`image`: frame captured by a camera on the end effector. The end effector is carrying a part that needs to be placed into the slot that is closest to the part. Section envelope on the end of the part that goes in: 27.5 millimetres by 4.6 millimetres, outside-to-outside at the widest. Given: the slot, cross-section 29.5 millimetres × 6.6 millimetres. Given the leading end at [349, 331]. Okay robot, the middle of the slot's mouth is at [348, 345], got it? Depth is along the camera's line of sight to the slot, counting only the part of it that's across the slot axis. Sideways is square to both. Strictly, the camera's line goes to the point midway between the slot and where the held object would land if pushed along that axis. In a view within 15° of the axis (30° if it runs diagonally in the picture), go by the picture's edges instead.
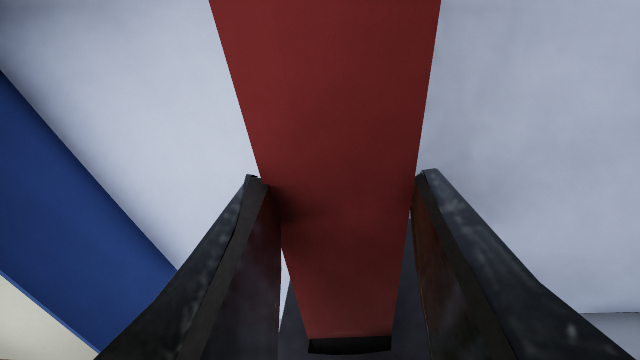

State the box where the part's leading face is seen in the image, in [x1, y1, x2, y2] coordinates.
[308, 323, 391, 339]
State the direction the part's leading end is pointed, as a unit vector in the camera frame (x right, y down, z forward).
[0.08, 0.59, 0.80]
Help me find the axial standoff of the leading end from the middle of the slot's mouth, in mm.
8.5 mm
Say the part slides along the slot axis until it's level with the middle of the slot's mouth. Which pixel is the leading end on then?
[355, 344]
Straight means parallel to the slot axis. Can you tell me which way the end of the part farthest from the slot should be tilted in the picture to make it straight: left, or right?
Left
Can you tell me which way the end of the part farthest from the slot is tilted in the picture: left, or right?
Right
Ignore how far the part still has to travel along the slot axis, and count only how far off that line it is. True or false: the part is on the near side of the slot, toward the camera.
True
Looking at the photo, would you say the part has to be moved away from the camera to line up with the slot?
Yes
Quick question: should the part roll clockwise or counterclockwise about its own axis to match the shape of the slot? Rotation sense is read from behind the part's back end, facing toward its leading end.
Clockwise
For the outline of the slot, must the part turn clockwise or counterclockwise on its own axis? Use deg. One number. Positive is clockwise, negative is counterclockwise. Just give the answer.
6
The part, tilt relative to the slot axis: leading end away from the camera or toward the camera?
Away
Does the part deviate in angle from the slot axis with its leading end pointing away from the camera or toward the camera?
Away
